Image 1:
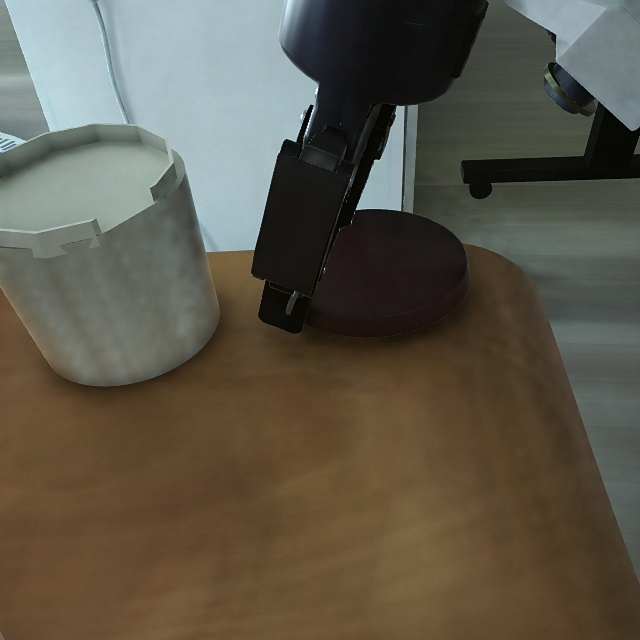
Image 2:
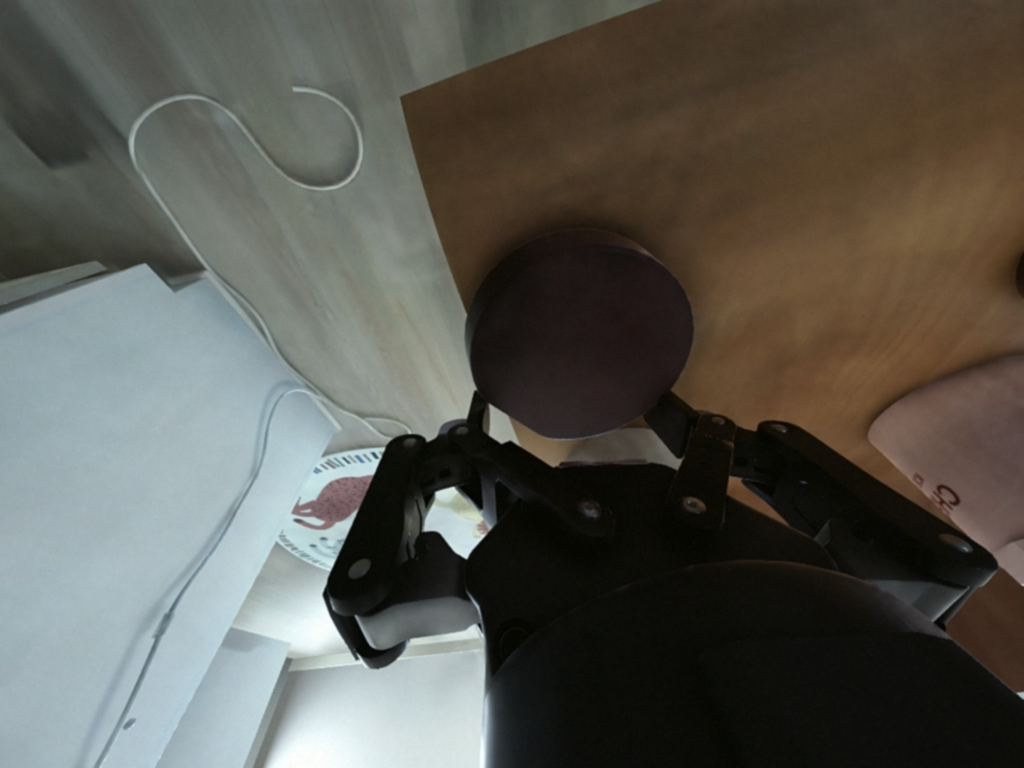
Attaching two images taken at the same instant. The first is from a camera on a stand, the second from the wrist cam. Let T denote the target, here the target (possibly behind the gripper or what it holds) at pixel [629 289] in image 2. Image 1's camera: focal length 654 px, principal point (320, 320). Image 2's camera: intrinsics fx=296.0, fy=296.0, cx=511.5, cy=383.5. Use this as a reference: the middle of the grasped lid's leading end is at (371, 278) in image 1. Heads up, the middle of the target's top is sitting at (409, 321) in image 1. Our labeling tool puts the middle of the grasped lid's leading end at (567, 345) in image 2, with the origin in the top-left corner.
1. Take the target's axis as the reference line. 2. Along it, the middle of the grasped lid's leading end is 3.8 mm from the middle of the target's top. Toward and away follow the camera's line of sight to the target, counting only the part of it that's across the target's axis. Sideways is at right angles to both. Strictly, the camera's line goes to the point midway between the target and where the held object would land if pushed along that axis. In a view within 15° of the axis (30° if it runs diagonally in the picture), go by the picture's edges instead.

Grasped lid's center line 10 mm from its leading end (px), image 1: (370, 263)
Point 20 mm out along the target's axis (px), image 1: (411, 290)
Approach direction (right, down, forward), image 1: [0.06, 0.75, 0.66]
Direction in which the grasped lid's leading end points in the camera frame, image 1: [0.09, 0.75, 0.65]
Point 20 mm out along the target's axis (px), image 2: (648, 310)
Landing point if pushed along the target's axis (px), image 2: (565, 341)
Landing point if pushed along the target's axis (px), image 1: (371, 284)
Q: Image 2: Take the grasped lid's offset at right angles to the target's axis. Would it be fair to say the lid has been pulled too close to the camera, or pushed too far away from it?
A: pushed
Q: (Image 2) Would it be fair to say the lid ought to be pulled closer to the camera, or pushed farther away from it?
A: pulled
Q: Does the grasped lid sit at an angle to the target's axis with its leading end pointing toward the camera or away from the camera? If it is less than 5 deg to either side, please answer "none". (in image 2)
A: none
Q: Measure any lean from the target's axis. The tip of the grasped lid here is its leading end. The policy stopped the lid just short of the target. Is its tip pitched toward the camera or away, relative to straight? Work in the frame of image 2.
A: Its tip is pitched toward the camera.
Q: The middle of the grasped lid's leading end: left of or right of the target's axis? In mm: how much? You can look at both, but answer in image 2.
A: 34.8 mm left
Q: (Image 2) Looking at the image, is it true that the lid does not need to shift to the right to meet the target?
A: No
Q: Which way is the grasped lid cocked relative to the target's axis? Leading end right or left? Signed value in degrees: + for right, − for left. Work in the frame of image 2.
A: 1
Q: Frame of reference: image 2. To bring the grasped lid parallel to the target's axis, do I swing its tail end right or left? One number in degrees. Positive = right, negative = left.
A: 1
